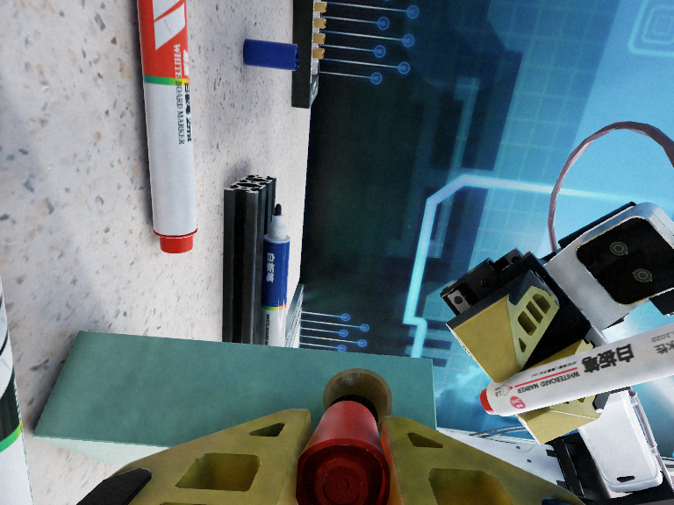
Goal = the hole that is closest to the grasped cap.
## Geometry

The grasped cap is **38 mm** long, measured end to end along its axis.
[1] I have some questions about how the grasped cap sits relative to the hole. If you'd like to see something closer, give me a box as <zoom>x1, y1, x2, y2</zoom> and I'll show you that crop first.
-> <zoom>180, 215, 470, 505</zoom>
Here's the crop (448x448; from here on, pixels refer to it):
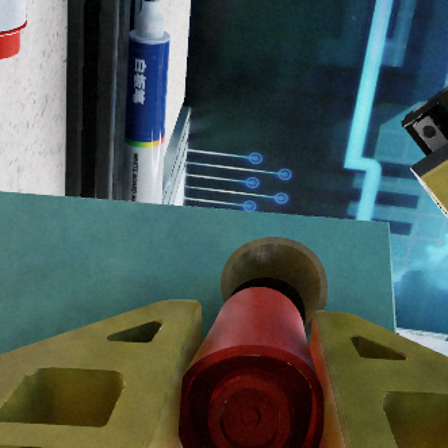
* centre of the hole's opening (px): (274, 288)
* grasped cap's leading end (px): (259, 332)
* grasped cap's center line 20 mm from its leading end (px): (255, 371)
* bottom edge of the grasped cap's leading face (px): (260, 380)
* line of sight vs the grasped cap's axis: 14.6°
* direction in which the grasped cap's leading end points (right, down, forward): [0.05, 0.15, 0.99]
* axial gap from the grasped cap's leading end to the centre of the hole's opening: 5.1 mm
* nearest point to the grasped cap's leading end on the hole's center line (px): (277, 280)
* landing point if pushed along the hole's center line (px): (257, 339)
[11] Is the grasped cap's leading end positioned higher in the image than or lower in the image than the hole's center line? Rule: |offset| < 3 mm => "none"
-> lower
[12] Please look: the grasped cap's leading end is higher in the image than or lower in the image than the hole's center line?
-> lower
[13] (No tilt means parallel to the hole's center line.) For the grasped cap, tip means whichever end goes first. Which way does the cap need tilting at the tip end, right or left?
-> Left
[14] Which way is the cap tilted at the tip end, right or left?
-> Right
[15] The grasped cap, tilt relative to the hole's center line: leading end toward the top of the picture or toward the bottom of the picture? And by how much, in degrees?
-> 26.1° up
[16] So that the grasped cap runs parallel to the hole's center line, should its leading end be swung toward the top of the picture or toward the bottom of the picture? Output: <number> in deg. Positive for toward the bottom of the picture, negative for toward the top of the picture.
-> +26.1
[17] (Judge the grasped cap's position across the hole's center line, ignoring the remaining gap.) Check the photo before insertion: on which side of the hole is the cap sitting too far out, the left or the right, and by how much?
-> The left, 3.3 mm
